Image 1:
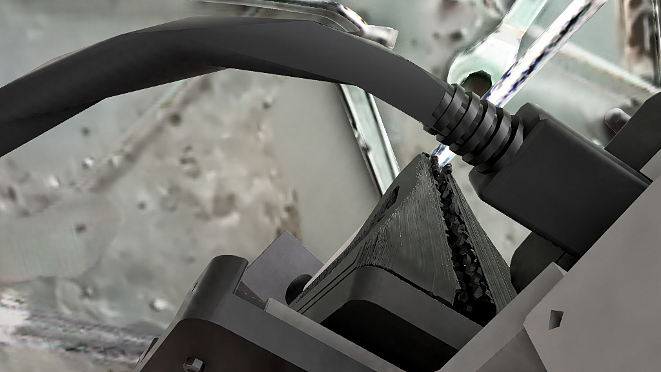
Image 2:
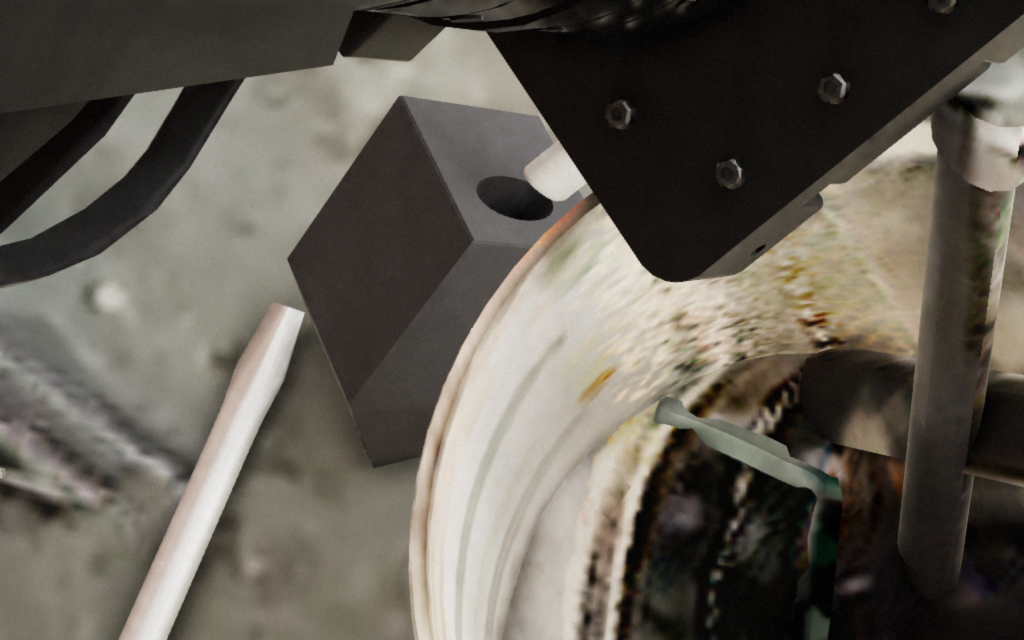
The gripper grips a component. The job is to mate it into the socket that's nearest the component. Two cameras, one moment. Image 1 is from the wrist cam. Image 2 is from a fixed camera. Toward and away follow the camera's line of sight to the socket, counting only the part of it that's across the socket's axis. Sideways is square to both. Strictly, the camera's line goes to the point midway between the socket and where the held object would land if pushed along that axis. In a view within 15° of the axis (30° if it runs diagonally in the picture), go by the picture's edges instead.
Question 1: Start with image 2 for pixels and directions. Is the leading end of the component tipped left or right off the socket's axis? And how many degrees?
13° left

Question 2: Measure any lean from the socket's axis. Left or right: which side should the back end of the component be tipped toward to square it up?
Left

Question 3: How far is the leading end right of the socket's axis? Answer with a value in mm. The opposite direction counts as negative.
2.4

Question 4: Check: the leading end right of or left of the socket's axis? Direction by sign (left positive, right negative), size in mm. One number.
-2.4

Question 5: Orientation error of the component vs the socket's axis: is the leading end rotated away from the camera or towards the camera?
towards

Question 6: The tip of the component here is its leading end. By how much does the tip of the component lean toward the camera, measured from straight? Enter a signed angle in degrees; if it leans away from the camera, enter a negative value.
15°

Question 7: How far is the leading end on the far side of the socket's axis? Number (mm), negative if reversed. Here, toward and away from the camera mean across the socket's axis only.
-2.1

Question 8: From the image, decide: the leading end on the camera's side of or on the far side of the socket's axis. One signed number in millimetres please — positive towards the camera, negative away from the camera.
2.1
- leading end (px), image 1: [310, 291]
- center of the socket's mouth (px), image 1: [300, 290]
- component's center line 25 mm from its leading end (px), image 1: [340, 259]
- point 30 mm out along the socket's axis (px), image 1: [321, 268]
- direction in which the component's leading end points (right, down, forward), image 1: [-0.51, 0.62, 0.60]
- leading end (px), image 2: [542, 186]
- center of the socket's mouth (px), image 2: [515, 198]
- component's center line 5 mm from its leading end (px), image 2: [563, 168]
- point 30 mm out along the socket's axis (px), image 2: [607, 78]
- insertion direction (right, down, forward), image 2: [-0.51, 0.64, 0.57]
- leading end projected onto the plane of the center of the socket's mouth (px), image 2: [522, 211]
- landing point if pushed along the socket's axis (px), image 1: [305, 295]
